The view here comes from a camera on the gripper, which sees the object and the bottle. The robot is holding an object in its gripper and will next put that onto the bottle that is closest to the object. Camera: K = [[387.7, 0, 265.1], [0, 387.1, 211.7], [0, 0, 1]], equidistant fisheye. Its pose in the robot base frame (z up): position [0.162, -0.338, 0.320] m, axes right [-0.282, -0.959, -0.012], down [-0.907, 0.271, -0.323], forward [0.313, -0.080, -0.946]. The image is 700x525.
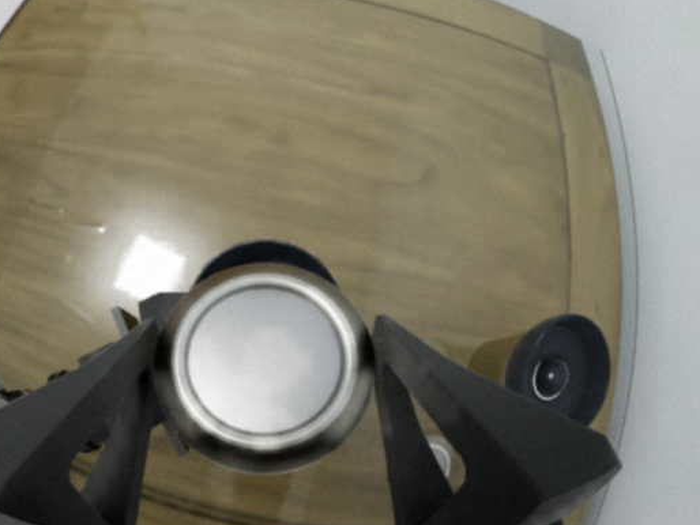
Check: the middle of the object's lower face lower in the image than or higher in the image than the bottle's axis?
lower
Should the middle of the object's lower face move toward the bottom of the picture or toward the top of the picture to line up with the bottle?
up
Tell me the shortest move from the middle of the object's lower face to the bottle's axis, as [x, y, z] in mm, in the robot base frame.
[15.7, -4.3, 0.0]
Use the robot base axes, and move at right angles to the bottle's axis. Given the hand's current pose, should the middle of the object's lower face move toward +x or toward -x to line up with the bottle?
+x
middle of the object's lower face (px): (264, 367)
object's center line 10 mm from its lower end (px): (264, 359)
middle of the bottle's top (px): (264, 317)
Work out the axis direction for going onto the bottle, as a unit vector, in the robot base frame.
[0.00, 0.00, -1.00]
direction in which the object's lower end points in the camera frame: [0.00, 0.58, 0.82]
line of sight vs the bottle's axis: 3°
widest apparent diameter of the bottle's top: 163 px
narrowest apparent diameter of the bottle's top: 157 px
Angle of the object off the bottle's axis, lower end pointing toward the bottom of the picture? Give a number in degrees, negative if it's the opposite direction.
17
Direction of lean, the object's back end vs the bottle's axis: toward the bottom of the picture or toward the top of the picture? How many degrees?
up, 17°
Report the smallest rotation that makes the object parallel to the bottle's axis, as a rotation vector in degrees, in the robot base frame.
[-5, -16, 0]
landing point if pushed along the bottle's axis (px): (265, 362)
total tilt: 17°
